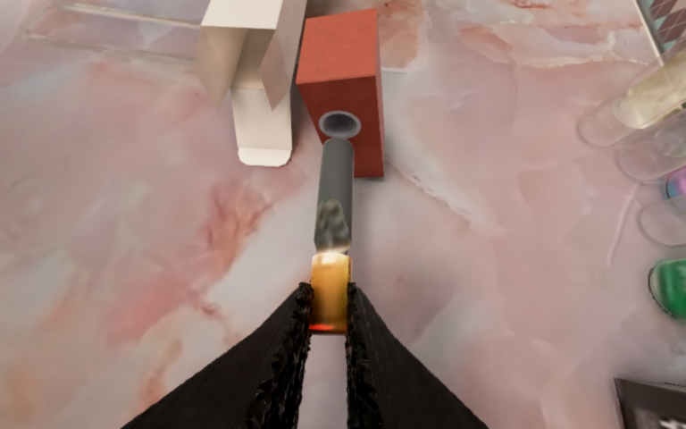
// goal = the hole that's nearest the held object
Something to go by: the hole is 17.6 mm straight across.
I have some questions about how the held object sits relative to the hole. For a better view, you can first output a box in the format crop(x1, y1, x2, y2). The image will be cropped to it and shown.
crop(200, 80, 430, 310)
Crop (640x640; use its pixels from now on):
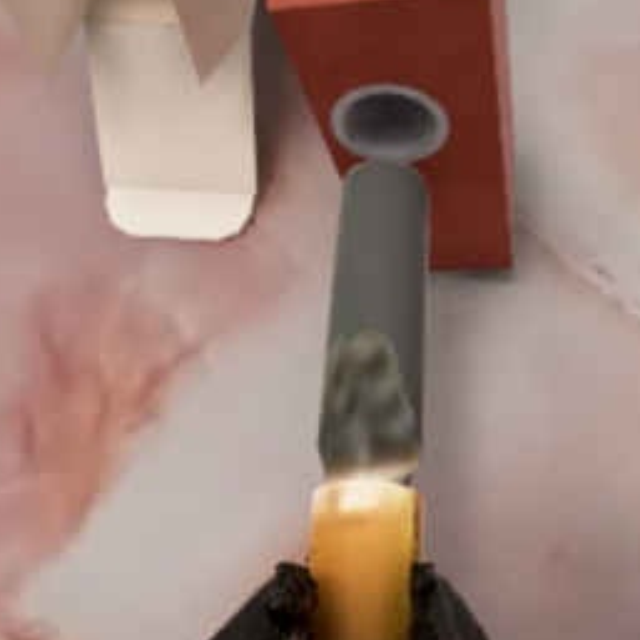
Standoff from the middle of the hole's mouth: 11.1 mm
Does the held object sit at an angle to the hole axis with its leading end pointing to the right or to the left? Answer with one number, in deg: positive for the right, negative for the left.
-1
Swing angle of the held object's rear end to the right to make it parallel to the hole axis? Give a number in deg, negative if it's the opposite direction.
-1
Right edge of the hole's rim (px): (437, 131)
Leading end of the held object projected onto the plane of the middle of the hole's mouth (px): (389, 139)
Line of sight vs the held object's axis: 49 degrees
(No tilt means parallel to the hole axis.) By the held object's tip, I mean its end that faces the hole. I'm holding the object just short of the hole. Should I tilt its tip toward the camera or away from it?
Toward the camera.
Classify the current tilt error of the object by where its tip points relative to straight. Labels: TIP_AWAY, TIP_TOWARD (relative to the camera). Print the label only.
TIP_AWAY
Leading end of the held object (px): (384, 188)
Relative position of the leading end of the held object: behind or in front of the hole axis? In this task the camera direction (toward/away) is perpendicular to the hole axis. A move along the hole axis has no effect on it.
Behind
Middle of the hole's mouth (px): (389, 126)
